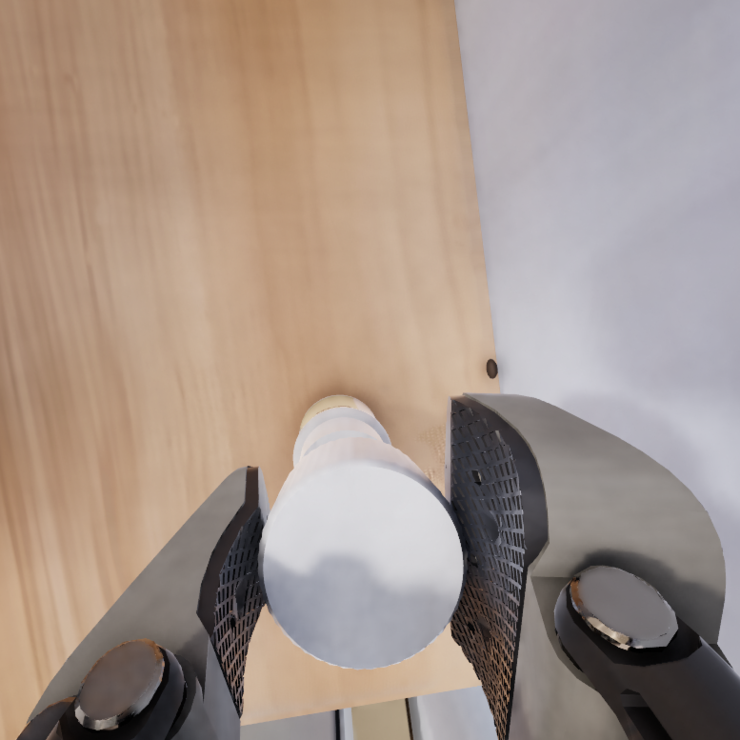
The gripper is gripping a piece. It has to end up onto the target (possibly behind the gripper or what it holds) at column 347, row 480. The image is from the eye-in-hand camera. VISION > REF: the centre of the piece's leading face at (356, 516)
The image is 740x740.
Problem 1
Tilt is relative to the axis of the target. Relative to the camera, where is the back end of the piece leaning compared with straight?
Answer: Toward the camera
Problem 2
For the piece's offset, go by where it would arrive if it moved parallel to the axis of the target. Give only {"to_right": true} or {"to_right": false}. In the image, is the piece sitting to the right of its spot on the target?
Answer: {"to_right": true}
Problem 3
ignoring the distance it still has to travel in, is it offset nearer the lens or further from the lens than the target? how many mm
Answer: nearer the lens, 3 mm
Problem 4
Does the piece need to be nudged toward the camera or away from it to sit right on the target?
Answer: Away from it
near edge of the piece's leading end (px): (342, 438)
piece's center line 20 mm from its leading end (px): (361, 556)
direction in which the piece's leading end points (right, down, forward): [-0.01, 0.02, 1.00]
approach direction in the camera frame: [-0.04, -0.05, 1.00]
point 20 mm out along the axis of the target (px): (351, 506)
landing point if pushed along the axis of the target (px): (347, 471)
